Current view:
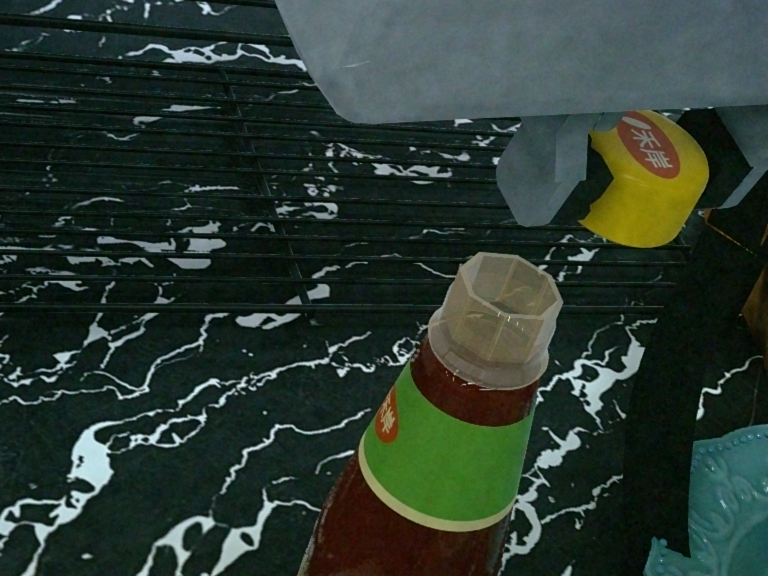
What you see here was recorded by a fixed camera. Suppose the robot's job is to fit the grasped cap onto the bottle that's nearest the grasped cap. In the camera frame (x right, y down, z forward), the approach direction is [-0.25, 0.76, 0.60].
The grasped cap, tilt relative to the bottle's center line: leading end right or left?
Left
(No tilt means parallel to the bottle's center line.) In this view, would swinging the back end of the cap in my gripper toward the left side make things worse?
No
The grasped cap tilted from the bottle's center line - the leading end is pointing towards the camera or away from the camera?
Away
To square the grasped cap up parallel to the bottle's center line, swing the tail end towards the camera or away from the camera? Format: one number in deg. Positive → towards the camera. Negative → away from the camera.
-4
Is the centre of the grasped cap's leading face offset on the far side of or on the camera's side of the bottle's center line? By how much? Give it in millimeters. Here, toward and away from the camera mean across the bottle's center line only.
6.5 mm to the far side
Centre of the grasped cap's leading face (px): (616, 200)
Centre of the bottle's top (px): (511, 285)
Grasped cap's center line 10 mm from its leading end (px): (634, 167)
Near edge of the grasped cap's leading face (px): (602, 238)
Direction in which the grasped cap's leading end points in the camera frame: [-0.29, 0.69, 0.66]
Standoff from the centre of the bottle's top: 28.1 mm
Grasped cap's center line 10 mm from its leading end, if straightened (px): (632, 164)
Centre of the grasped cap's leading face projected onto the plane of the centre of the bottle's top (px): (575, 294)
